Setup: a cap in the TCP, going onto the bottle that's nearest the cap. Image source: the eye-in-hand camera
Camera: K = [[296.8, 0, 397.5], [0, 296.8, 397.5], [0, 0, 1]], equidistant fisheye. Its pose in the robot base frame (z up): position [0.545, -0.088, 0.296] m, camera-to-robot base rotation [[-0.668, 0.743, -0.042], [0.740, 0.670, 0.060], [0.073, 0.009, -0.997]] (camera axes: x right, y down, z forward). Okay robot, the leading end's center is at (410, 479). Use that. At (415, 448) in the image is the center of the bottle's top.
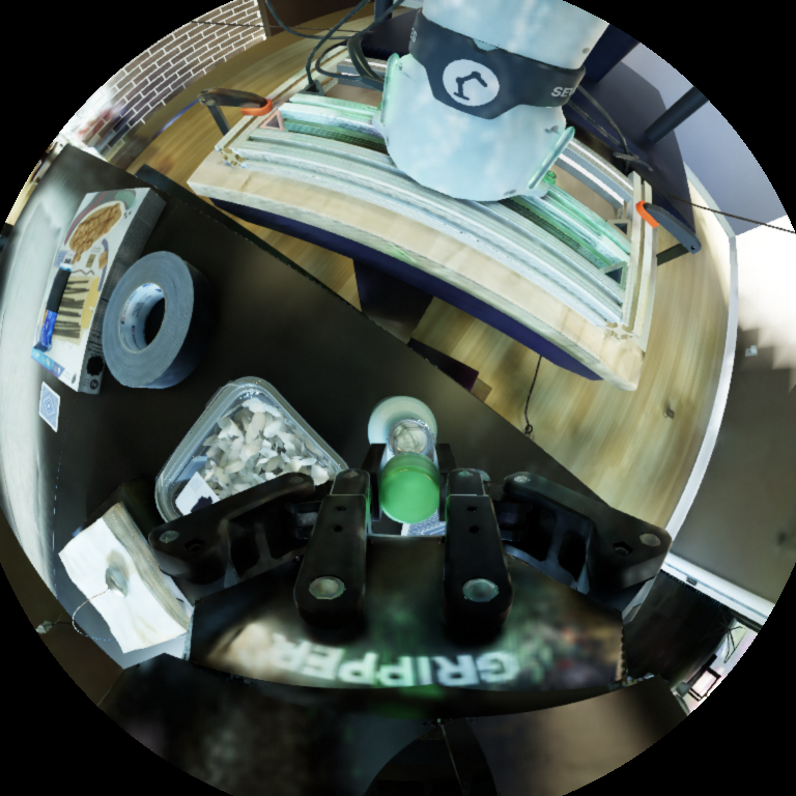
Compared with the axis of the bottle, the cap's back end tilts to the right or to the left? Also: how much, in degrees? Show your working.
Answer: Leading end at (410, 479)
20 mm back along its center line: (409, 497)
If it were straight, that would be at (416, 493)
The difference has a component of 6.4 px to the left
At about 2.64 px/mm, that's 6.4 / 2.64 = 2.4 mm
Its back end leans asin(2.4 / 20) = 7° that way, so its leading end points to the right
=> left, 7 degrees
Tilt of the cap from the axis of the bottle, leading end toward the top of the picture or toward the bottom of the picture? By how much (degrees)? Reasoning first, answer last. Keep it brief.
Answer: Leading end at (410, 479)
20 mm back along its center line: (409, 497)
If it were straight, that would be at (416, 493)
The difference has a component of 3.5 px toward the bottom of the picture
At about 2.47 px/mm, that's 3.5 / 2.47 = 1.4 mm
Its back end leans asin(1.4 / 20) = 4° that way, so its leading end points toward the top of the picture
=> up, 4 degrees
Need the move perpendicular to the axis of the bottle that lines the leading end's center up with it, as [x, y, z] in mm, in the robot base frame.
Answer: [-11.5, -5.8, 0.0]
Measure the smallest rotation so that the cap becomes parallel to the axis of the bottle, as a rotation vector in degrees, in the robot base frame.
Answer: [-2, -8, 0]
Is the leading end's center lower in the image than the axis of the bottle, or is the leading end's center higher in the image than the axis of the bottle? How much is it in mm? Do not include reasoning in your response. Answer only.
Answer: lower, 12.4 mm
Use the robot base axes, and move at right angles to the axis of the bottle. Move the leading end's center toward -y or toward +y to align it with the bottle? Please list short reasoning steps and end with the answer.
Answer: Move to the right ≈ 3.4 mm, along [-0.67, 0.74, 0.00]
Move toward the bottom of the picture ≈ -12.4 mm, along [0.74, 0.67, 0.00]
y: 3.4 × 0.74 + -12.4 × 0.67 = -5.8 mm
=> -y
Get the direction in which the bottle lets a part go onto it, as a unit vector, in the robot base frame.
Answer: [0.00, 0.00, -1.00]
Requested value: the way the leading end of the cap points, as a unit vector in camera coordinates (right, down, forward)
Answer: [0.05, -0.08, 1.00]
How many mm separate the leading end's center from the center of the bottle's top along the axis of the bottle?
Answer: Hard to tell when looking along the axis: about 5 to 20 mm. A side view would help.
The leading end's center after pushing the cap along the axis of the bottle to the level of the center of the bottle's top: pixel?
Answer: (408, 474)
